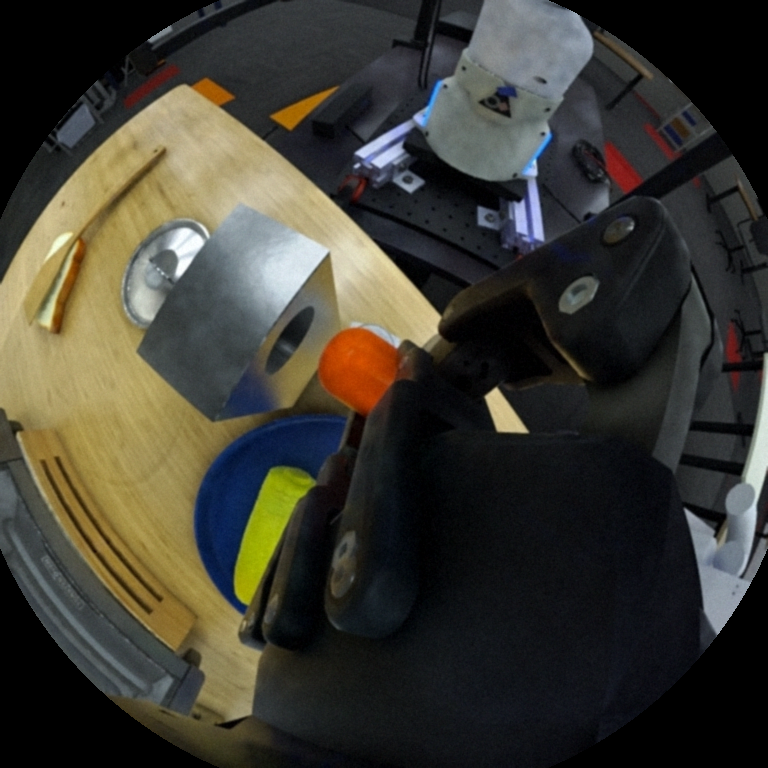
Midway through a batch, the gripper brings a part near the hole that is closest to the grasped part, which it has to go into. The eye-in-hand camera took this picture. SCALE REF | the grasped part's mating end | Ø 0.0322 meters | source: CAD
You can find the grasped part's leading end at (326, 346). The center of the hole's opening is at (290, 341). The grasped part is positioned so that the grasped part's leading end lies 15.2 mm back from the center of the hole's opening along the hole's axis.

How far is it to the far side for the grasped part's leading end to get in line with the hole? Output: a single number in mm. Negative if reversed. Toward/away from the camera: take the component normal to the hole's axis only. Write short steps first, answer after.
Leading end at (326, 346), hole at (290, 341)
Gap along the axis ≈ 15.2 mm
Pushed straight in, it lands at (298, 327)
Its miss has a component of 1.3 px to the near side
Scale that way ≈ 0.63 px/mm
Offset = 1.3 / 0.63 = 2.1 mm
So: +2.1

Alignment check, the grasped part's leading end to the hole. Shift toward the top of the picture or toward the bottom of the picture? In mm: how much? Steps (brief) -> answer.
Leading end at (326, 346), hole at (290, 341)
Gap along the axis ≈ 15.2 mm
Pushed straight in, it lands at (298, 327)
Its miss has a component of 15.6 px toward the top of the picture
Scale that way ≈ 2.28 px/mm
Offset = 15.6 / 2.28 = 6.8 mm
So: 6.8 mm down

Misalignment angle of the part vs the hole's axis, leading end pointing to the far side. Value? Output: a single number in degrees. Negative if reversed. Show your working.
If it were straight, the part would be seen about 80° from end-on
It's seen about 82° from end-on
Its back end leans 82 - 80 = 2° to the far side, so its leading end points to the near side
So: -2
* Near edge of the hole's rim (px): (279, 335)
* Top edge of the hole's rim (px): (313, 307)
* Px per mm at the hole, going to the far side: 0.6
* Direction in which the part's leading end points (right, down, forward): [-0.83, -0.56, -0.10]
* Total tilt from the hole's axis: 2°
